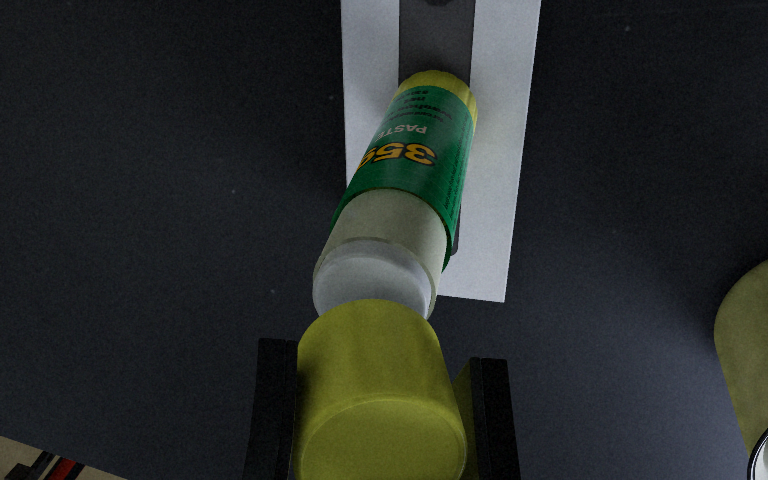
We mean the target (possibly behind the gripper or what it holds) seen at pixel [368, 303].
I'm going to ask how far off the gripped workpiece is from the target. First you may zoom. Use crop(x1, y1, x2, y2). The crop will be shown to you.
crop(110, 100, 490, 480)
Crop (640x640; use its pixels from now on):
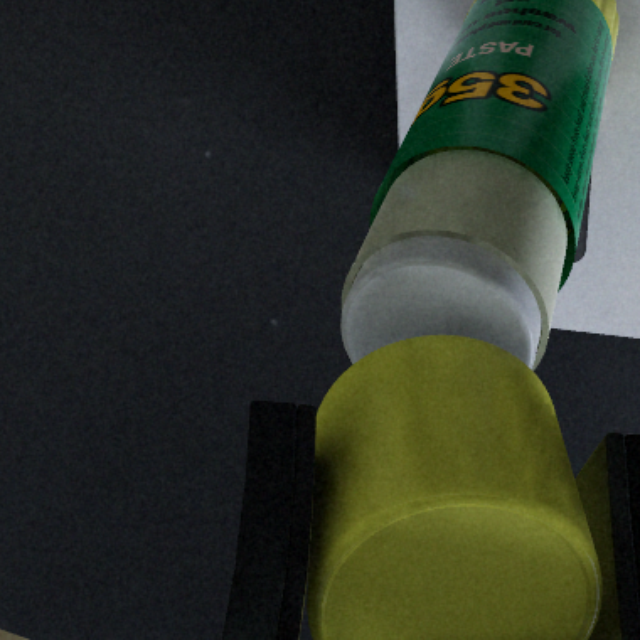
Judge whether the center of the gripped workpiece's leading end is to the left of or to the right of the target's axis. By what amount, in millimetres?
right, 4 mm
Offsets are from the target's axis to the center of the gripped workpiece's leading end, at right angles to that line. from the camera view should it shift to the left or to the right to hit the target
to the left
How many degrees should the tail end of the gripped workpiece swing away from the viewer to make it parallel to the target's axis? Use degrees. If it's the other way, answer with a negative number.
11
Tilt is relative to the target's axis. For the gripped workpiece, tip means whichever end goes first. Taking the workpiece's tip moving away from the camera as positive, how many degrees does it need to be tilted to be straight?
-11°
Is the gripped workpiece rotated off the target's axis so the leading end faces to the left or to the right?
left
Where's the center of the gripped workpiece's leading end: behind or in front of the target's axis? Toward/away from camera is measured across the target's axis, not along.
behind
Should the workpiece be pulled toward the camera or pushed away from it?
pulled
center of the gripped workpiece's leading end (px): [435, 439]
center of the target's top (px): [435, 343]
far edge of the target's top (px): [413, 414]
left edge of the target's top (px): [339, 312]
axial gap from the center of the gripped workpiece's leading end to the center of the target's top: 7 mm
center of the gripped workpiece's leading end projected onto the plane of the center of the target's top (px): [446, 405]
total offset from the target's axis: 10 mm
